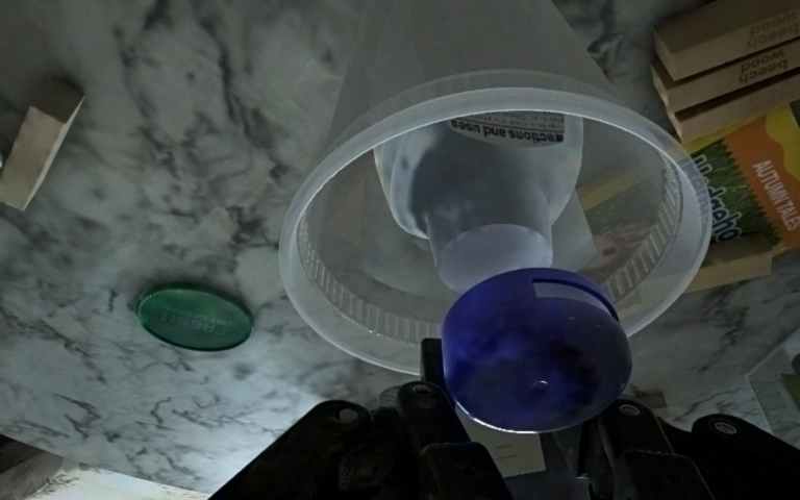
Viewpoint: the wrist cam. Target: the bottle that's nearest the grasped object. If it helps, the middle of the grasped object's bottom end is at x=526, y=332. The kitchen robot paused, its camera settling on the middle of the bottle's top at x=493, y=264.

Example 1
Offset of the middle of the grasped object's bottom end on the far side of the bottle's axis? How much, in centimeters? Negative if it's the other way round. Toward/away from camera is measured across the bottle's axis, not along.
-0.02

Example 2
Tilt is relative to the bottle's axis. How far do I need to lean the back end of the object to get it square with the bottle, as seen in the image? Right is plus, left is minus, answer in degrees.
-2°

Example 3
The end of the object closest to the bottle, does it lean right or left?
It leans left.

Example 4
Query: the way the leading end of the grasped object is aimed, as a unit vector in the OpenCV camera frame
[0.01, -0.61, 0.79]

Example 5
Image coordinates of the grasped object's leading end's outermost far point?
x=535, y=385

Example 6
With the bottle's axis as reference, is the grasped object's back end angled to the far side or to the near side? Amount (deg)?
Near side, 11°

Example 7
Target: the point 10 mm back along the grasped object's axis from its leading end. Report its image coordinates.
x=535, y=366

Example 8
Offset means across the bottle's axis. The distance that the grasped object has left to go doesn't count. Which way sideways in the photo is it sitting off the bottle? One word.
right

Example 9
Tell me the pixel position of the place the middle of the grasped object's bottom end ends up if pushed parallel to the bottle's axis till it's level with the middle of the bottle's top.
x=512, y=260

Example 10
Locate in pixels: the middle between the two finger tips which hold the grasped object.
x=490, y=367

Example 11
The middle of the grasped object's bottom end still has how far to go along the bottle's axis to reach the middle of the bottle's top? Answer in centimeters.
2.22 cm
